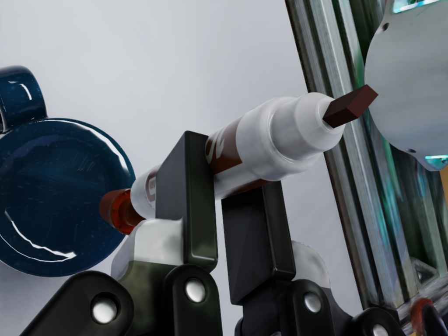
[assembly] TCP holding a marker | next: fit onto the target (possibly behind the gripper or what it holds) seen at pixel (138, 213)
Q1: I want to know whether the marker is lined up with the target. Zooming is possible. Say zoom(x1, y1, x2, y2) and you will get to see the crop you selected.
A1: zoom(90, 140, 190, 240)
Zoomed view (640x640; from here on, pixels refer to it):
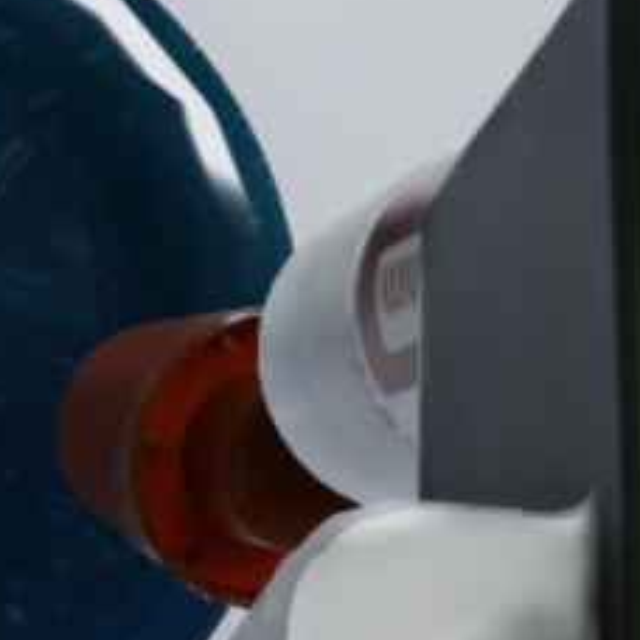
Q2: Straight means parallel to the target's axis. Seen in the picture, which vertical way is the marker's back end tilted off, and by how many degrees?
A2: Up, 11°
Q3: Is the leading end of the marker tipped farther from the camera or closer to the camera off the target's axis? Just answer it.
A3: farther
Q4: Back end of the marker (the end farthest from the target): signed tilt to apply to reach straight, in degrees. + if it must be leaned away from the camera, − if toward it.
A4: 6°
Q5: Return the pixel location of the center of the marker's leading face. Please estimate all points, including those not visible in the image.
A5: (408, 358)
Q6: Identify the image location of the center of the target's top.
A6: (312, 467)
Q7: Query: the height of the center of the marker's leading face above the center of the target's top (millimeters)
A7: 11
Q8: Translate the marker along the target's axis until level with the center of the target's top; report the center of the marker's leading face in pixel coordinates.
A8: (338, 346)
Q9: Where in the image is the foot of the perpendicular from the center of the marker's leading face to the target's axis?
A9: (382, 484)
